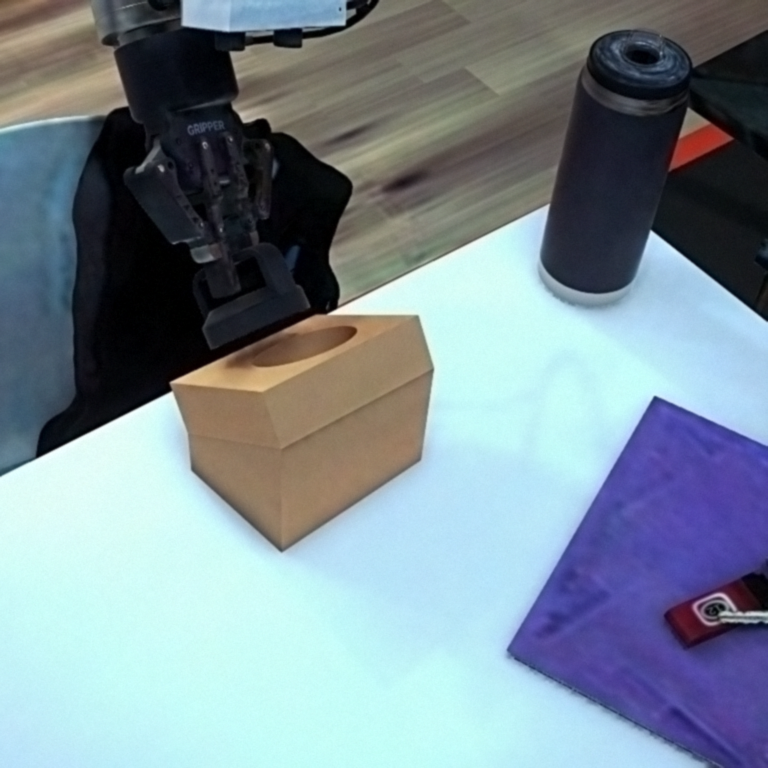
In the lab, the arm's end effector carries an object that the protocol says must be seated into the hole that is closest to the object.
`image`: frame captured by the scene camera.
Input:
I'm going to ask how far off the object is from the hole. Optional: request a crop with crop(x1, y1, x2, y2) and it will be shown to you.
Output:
crop(80, 190, 360, 470)
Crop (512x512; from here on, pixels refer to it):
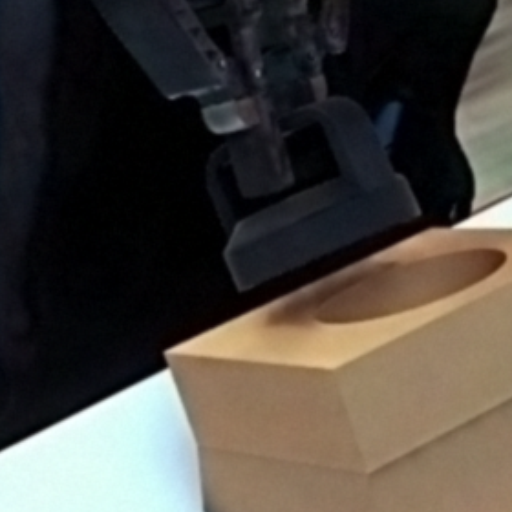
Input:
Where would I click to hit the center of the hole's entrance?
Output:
(410, 285)
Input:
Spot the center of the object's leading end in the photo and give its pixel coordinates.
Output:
(330, 252)
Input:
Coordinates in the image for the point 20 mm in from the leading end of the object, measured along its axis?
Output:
(309, 204)
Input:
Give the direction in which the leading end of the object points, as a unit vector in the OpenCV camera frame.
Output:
[0.39, 0.92, 0.08]
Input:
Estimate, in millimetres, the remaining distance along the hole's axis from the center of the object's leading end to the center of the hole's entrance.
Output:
18.2 mm
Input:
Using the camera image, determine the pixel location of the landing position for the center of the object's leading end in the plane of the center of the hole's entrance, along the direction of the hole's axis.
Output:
(345, 296)
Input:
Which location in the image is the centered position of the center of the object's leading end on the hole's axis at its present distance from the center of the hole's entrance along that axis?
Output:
(395, 240)
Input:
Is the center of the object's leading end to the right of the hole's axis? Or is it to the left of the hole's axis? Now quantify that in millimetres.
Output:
24.8 mm left
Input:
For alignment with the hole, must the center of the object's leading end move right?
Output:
yes
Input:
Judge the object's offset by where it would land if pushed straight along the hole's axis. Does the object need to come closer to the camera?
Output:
Yes.
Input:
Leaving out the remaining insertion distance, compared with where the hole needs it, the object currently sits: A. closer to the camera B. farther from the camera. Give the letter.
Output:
B
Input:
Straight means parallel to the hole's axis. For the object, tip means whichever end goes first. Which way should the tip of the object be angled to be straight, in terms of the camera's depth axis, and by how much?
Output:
Away from the camera, 12°
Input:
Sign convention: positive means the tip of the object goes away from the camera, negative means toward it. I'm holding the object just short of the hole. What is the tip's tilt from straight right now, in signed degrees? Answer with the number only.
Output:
-12
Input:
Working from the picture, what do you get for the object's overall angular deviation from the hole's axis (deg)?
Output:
13
